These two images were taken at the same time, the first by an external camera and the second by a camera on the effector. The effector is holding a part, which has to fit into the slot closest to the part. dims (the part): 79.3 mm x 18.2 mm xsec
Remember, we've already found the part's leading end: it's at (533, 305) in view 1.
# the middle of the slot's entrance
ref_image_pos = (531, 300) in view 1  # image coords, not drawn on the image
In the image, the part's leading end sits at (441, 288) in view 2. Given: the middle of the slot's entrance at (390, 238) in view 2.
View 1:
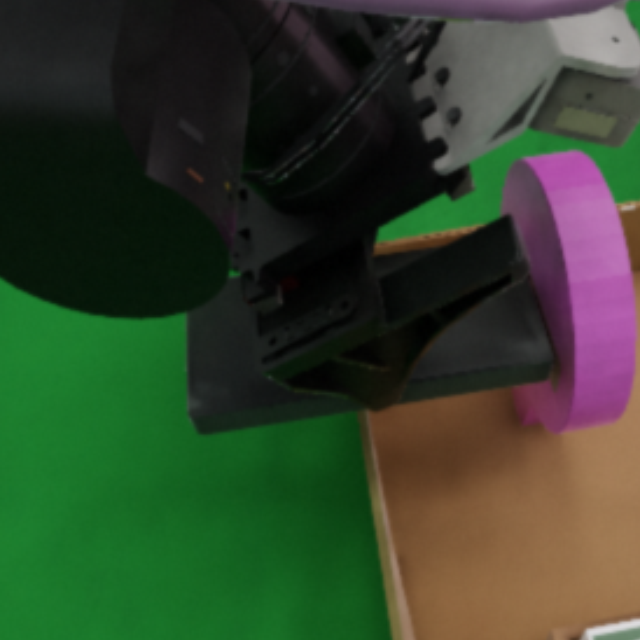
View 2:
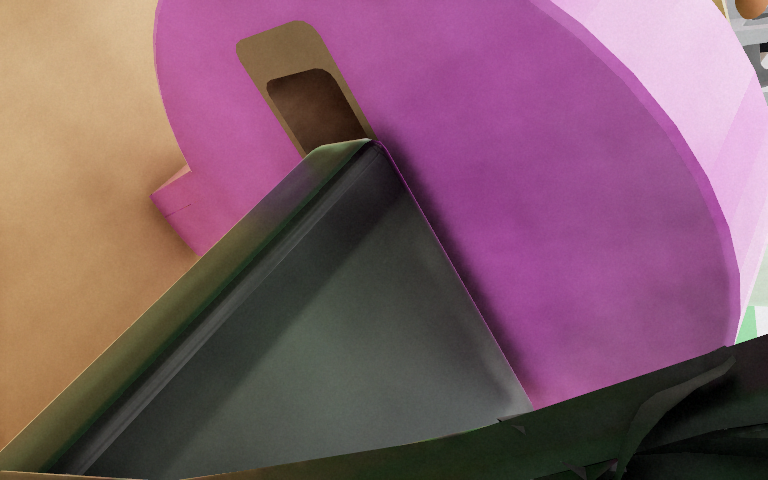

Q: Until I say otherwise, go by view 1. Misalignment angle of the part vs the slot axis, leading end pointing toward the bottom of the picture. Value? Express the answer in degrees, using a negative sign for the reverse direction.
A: +1

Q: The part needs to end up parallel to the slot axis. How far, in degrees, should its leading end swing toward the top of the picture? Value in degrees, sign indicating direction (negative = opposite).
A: +1

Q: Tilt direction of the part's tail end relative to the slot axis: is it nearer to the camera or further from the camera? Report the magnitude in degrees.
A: 0 degrees

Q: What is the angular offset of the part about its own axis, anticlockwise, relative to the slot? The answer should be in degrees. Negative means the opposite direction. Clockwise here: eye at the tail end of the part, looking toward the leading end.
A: +2

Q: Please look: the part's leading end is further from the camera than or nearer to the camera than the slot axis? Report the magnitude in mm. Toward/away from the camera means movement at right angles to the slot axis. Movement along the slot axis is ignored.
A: nearer, 15.0 mm

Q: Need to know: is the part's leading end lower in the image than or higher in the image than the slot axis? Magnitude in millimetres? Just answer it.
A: lower, 2.5 mm
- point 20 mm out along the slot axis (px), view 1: (492, 306)
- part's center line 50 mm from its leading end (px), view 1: (429, 320)
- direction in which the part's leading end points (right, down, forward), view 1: [0.99, -0.16, 0.07]
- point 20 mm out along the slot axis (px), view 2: (337, 304)
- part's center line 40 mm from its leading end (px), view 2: (329, 446)
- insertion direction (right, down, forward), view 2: [0.54, -0.67, 0.51]
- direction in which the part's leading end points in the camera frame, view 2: [0.55, -0.66, 0.52]
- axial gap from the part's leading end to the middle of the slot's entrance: 3.2 mm
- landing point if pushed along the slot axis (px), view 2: (448, 278)
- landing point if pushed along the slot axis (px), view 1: (539, 304)

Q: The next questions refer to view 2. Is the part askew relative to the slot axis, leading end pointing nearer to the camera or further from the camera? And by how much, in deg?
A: 0 degrees
